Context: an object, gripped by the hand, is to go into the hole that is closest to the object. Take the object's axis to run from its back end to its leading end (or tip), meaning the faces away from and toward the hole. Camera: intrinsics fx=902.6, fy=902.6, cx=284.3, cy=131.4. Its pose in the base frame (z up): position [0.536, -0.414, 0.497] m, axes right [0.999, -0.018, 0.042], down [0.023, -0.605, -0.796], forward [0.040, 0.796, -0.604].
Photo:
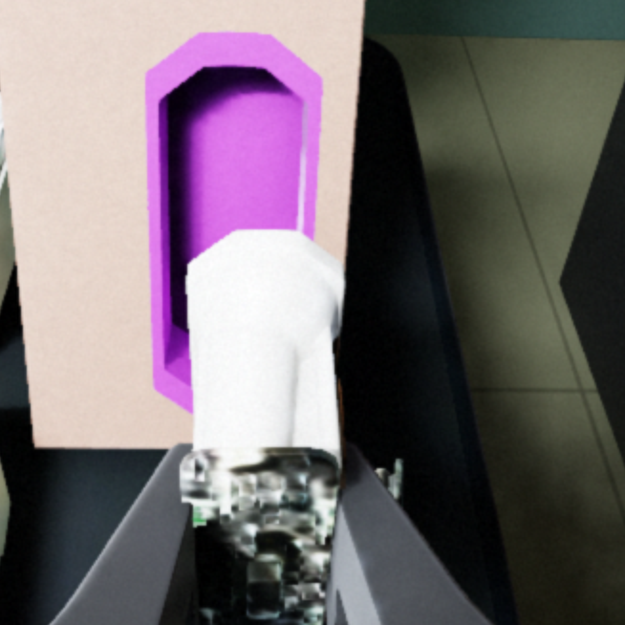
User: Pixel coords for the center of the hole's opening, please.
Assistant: [231, 245]
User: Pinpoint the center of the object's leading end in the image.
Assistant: [263, 385]
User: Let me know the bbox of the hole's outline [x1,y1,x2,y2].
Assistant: [158, 65, 308, 397]
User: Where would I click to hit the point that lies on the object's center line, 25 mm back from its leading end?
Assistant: [264, 587]
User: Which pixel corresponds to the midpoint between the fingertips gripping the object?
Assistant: [263, 484]
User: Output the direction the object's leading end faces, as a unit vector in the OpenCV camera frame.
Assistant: [-0.02, -0.62, 0.78]
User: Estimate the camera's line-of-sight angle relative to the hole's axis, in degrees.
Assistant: 31 degrees
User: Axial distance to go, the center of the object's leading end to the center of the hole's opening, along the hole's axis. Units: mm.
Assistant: 33 mm
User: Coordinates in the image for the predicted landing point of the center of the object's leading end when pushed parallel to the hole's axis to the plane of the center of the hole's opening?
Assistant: [262, 248]
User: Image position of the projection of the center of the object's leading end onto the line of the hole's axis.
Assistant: [224, 383]
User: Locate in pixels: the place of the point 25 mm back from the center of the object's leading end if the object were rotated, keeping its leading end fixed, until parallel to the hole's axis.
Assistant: [264, 550]
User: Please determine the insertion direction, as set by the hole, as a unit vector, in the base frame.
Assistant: [0.00, 0.97, -0.23]
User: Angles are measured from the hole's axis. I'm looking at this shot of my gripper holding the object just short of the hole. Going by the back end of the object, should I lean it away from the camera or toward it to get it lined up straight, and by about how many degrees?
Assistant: Toward the camera, 14°
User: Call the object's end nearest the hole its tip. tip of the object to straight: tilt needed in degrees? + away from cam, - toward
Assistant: +14°
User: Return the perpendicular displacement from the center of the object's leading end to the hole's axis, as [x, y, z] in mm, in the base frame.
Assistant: [-4.9, 0.1, 0.4]
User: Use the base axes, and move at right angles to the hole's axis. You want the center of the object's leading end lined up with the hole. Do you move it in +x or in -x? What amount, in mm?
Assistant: -x, 5 mm
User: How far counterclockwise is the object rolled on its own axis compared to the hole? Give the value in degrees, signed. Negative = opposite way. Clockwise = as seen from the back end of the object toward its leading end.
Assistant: 1
